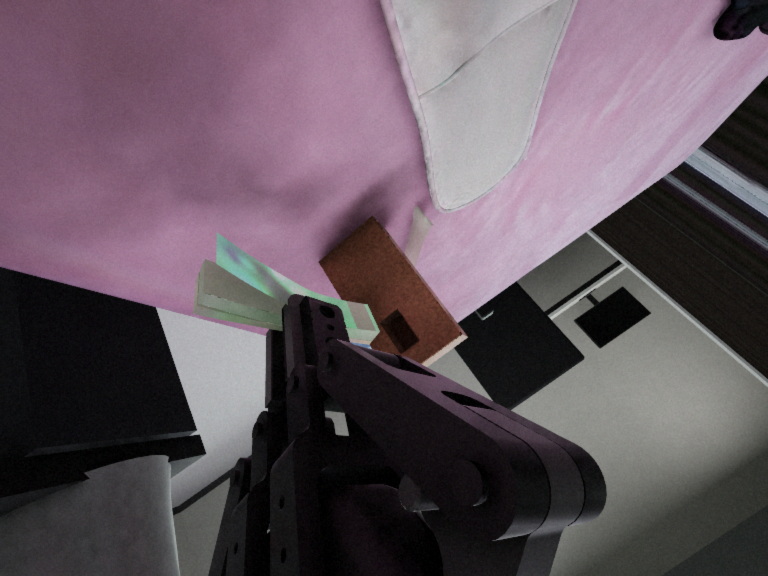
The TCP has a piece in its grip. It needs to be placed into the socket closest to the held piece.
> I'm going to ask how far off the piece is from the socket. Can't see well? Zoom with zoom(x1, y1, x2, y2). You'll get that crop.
zoom(260, 180, 480, 400)
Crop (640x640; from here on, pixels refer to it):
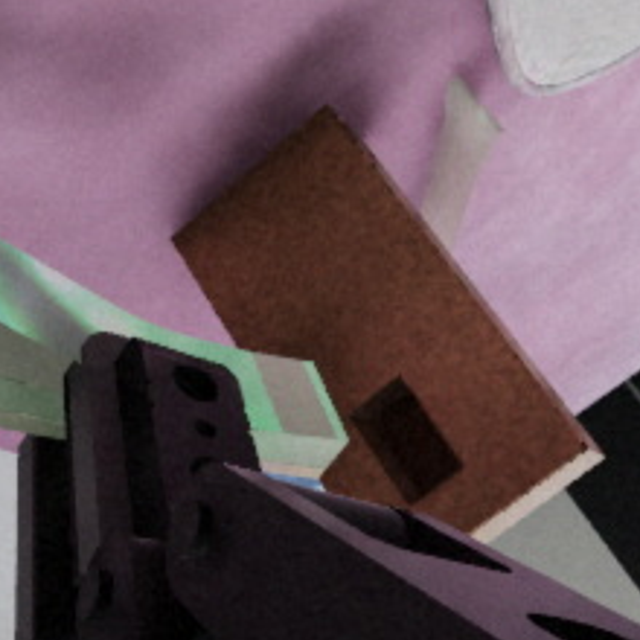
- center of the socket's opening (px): [404, 440]
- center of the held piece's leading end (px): [314, 419]
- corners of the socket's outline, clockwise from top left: [348, 414], [400, 374], [464, 466], [409, 508]
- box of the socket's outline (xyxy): [348, 374, 464, 508]
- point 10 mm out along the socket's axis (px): [386, 435]
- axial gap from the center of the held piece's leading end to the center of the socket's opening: 26 mm
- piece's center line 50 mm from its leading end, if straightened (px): [148, 378]
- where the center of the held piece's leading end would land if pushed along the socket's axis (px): [369, 432]

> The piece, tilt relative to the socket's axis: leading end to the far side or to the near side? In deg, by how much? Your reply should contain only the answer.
near side, 28°

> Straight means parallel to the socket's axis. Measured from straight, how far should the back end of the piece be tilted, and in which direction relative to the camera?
28°, toward the camera

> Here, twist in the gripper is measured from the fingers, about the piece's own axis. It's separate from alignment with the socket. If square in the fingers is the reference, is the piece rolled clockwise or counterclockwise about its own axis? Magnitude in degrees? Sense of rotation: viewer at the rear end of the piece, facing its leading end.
counterclockwise, 1°

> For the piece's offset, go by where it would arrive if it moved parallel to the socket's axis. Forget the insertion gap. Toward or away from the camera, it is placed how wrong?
Too far away from the camera

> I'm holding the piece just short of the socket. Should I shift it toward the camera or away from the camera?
I should shift it toward the camera.

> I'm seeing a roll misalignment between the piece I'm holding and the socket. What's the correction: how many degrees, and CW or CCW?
3° CW

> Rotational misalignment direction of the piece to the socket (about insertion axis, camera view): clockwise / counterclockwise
counterclockwise
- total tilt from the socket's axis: 28°
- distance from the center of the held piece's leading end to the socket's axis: 7 mm
